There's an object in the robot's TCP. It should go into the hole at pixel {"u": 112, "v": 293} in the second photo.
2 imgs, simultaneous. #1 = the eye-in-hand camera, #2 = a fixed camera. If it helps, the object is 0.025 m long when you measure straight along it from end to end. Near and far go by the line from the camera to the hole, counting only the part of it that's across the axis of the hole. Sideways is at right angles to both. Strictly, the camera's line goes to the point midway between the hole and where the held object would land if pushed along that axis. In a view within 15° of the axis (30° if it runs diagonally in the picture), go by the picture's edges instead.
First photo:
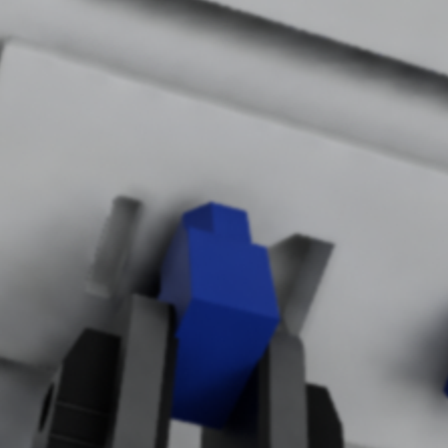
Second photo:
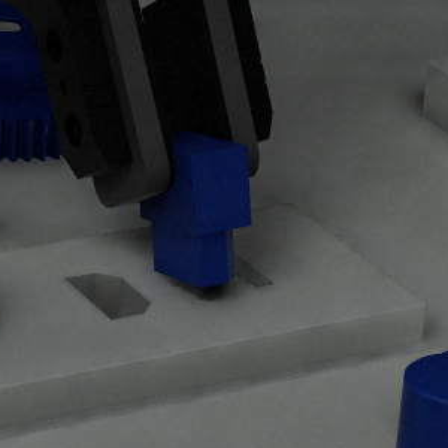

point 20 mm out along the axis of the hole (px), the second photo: [118, 195]
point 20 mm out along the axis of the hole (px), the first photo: [314, 352]
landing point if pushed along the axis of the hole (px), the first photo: [197, 241]
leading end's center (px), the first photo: [199, 248]
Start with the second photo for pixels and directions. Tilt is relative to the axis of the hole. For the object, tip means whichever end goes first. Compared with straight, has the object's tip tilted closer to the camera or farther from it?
Closer to the camera.
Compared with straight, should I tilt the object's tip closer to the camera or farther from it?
Farther from the camera.
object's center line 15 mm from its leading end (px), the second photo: [194, 197]
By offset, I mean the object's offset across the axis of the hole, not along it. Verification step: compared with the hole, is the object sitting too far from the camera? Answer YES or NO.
YES
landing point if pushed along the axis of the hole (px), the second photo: [197, 287]
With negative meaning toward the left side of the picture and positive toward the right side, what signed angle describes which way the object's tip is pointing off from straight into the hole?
+8°
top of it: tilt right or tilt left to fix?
right
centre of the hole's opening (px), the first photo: [285, 287]
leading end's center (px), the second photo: [198, 275]
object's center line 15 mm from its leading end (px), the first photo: [204, 313]
